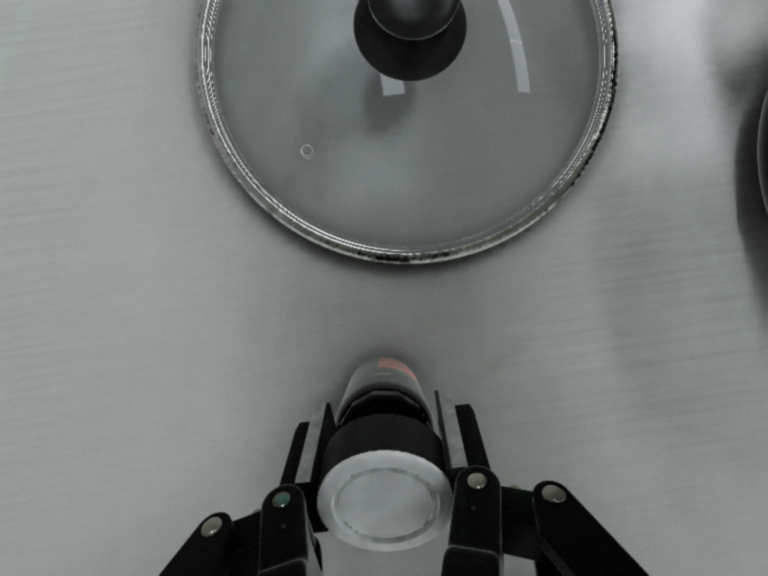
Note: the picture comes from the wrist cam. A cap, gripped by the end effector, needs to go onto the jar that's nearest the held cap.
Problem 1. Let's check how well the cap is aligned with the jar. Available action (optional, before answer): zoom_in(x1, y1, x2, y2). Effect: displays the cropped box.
zoom_in(270, 360, 470, 560)
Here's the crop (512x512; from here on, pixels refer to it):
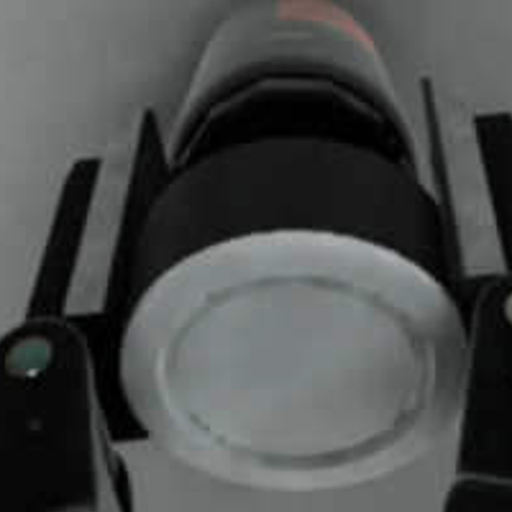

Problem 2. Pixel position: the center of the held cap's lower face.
(296,261)

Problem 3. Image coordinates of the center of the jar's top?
(293,209)

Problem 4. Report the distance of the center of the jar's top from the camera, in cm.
16.0 cm

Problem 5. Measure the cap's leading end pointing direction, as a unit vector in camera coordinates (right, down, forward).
[0.00, -0.40, 0.92]

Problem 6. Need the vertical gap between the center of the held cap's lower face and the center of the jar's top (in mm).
14.6

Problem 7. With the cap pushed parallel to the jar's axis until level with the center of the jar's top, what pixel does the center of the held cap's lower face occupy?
(295,221)

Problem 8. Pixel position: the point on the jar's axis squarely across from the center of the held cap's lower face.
(294,248)

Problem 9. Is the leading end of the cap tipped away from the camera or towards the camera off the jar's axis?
Towards

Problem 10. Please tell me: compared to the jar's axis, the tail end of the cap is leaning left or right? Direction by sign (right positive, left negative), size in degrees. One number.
-1

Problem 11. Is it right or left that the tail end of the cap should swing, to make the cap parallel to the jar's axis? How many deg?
1° right

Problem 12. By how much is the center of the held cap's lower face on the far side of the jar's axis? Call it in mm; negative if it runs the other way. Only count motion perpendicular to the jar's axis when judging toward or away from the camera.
1.7

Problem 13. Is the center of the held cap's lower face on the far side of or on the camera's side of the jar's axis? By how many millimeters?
1.7 mm to the far side

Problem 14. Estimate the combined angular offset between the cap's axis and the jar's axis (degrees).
25

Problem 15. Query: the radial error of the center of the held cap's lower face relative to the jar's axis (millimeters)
1.7
